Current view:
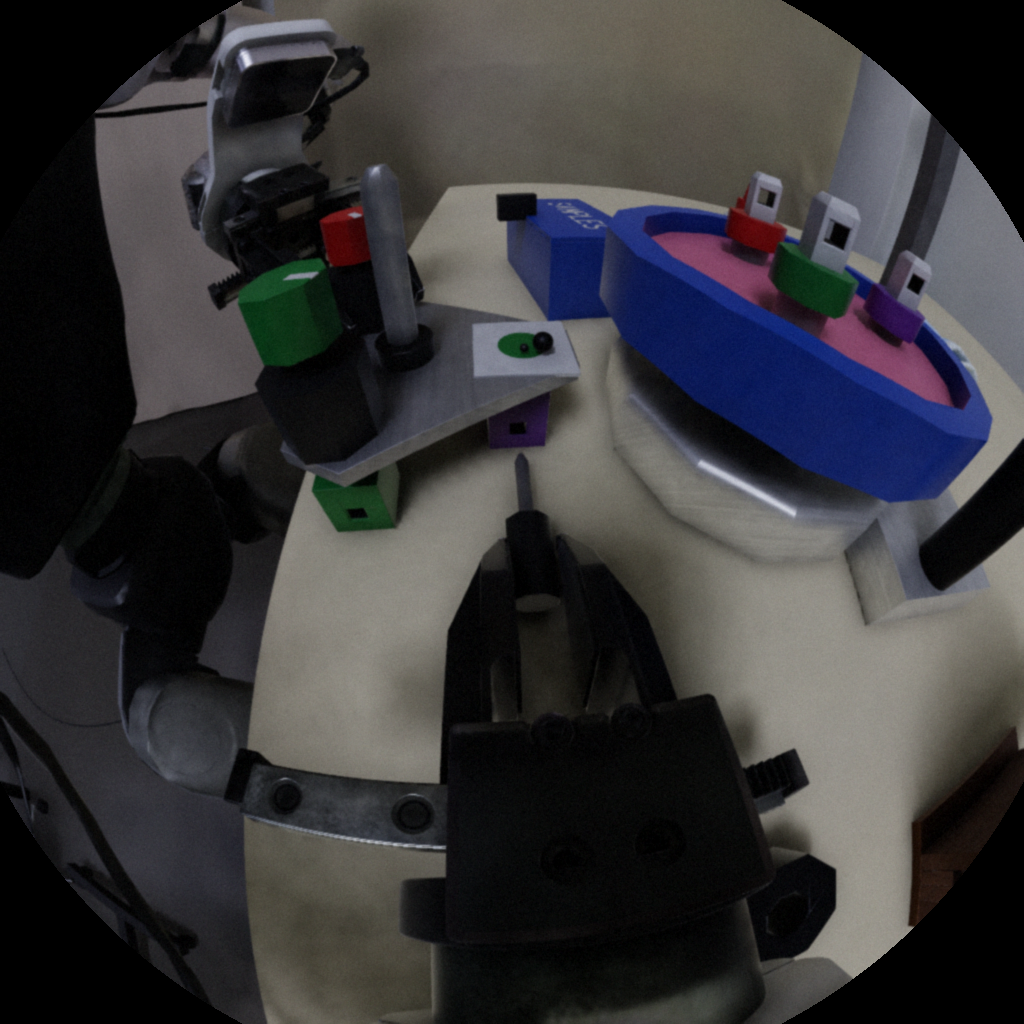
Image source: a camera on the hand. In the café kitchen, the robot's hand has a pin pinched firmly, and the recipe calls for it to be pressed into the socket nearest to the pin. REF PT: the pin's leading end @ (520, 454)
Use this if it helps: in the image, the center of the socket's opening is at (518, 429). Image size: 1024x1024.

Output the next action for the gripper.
Move the pin 2.4 mm toward the viewer. Then push it straight in.
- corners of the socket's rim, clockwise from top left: (509, 424), (526, 422), (526, 434), (509, 436)
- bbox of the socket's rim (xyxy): [509, 422, 526, 436]
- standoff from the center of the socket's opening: 10.3 mm
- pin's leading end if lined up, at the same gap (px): (520, 449)
